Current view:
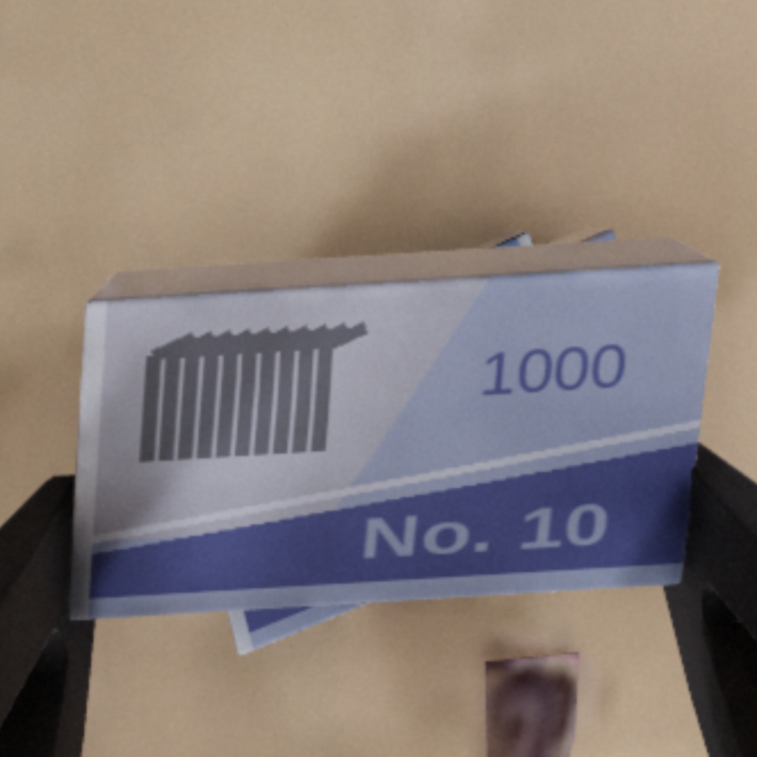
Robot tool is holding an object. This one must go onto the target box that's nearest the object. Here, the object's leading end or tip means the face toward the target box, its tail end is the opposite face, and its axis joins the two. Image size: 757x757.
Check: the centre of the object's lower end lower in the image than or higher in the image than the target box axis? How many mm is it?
higher, 9.3 mm
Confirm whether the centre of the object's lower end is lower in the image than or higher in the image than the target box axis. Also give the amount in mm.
higher, 9.3 mm
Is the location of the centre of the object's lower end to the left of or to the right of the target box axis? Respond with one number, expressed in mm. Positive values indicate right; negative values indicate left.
-6.3
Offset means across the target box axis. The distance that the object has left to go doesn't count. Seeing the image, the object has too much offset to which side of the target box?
The left
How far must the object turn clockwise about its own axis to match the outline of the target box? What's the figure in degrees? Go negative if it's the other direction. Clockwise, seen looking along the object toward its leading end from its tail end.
-19
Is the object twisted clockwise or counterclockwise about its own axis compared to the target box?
clockwise
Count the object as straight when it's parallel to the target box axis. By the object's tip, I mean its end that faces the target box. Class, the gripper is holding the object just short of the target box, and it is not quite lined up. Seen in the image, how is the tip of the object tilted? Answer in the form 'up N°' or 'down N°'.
up 9°
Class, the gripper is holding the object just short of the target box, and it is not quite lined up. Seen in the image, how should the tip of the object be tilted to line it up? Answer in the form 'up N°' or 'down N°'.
down 9°
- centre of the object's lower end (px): (379, 399)
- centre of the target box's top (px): (425, 443)
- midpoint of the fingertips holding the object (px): (373, 497)
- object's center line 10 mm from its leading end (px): (384, 434)
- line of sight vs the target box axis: 14°
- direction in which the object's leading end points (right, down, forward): [-0.01, -0.14, 0.99]
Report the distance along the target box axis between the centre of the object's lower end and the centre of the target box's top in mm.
Unclear when looking along the axis: about 12 to 26 mm. A look from the side would help.
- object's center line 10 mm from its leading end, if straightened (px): (381, 418)
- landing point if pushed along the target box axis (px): (376, 370)
